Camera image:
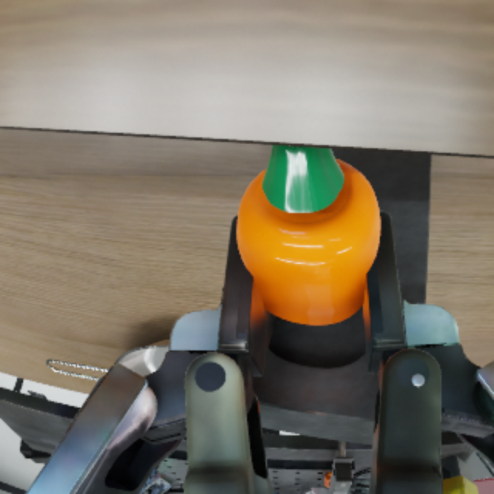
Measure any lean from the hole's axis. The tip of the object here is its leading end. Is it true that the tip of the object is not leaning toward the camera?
Yes
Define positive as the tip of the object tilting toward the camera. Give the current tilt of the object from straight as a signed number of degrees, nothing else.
-12
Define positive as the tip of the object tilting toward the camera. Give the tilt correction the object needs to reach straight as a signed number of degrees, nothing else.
12
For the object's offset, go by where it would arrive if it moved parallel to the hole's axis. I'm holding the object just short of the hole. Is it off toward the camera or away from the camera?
It's off toward the camera.
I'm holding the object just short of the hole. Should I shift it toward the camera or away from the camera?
I should shift it away from the camera.
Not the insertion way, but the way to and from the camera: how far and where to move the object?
2.8 mm farther from the camera
